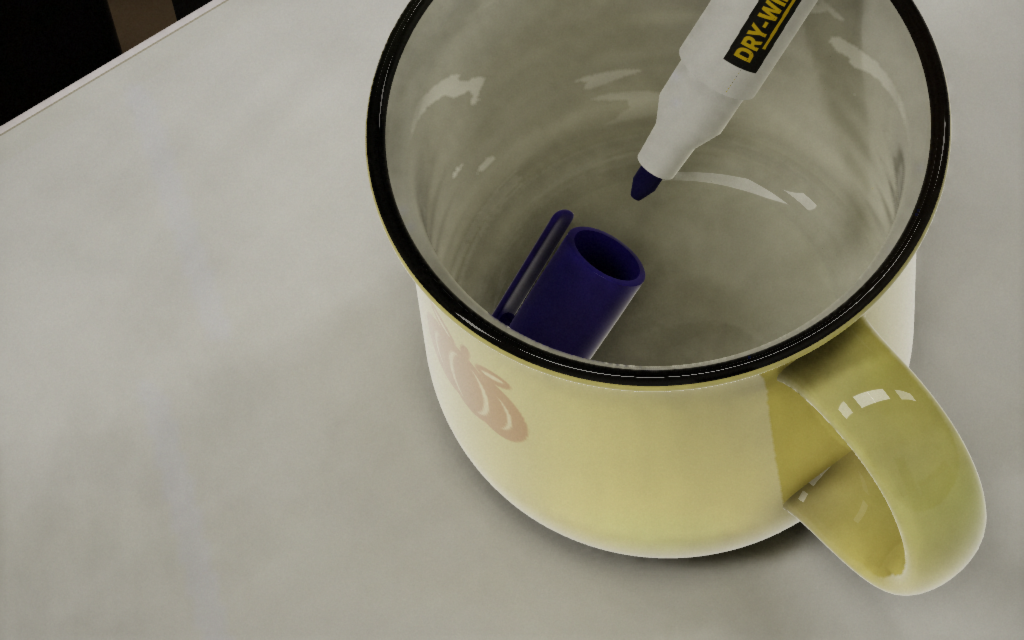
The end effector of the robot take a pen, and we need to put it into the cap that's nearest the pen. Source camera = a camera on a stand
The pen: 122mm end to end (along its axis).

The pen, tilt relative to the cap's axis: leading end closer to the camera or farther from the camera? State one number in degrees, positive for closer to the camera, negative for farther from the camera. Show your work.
If it were straight, the pen would be seen about 64° from end-on
It's seen about 65° from end-on
Its rear end leans 65 - 64 = 1° farther from the camera, so its leading end points closer to the camera
So: 1

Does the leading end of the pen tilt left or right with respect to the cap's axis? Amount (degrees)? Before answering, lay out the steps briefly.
Leading end at (634, 199)
30 mm back along its center line: (722, 64)
If it were straight, that would be at (722, 65)
The difference has a component of 0.6 px left
At about 5.92 px/mm, that's 0.6 / 5.92 = 0.1 mm
Its rear end leans asin(0.1 / 30) = 0° that way
So: 0°

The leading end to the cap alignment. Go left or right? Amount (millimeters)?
right, 1.5 mm

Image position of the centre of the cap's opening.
(607, 255)

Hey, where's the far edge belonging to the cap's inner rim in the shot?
(616, 241)

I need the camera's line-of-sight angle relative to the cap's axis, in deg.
63°

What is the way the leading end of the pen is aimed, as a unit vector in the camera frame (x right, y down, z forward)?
[-0.48, 0.74, 0.47]

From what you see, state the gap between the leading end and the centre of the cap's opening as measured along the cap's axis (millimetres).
13.1 mm

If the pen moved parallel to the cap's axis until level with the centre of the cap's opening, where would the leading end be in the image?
(596, 255)
